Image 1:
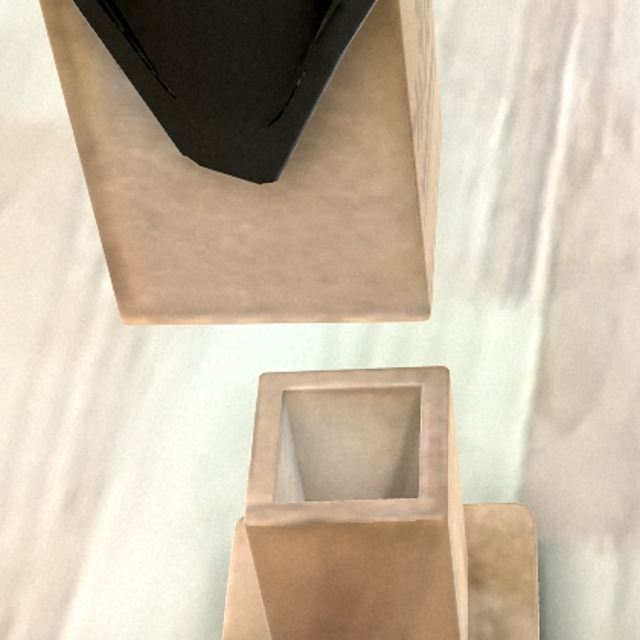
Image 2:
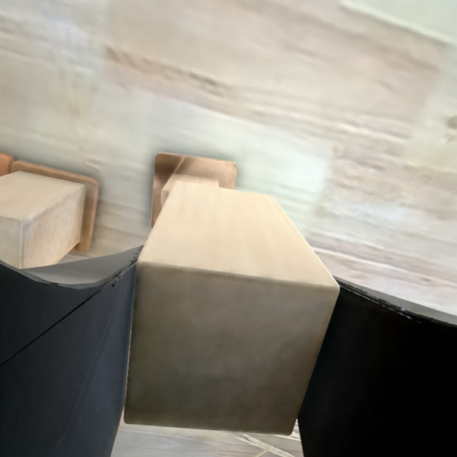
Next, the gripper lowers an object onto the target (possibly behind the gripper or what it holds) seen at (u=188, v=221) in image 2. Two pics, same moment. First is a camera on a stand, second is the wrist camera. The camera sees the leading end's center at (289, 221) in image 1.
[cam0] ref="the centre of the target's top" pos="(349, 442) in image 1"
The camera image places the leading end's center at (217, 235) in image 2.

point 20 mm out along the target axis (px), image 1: (335, 355)
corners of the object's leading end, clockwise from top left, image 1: (162, 129), (443, 124), (431, 323), (120, 327)
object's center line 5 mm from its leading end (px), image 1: (285, 196)
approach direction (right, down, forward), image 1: [0.04, 0.68, 0.73]
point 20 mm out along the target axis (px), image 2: (185, 234)
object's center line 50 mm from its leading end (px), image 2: (221, 295)
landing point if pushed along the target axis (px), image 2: (216, 213)
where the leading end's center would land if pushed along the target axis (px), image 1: (315, 372)
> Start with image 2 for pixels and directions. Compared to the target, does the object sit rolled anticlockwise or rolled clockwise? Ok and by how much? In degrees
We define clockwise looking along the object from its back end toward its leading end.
clockwise, 1°
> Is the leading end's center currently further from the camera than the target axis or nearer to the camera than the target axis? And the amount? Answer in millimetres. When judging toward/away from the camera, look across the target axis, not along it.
nearer, 5.7 mm
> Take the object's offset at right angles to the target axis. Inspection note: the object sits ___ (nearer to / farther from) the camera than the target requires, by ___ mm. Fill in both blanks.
Nearer to, 5.7 mm
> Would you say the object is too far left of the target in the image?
No
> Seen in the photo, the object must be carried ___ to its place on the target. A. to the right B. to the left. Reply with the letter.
B
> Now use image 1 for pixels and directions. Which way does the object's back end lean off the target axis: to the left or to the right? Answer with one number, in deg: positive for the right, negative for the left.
0
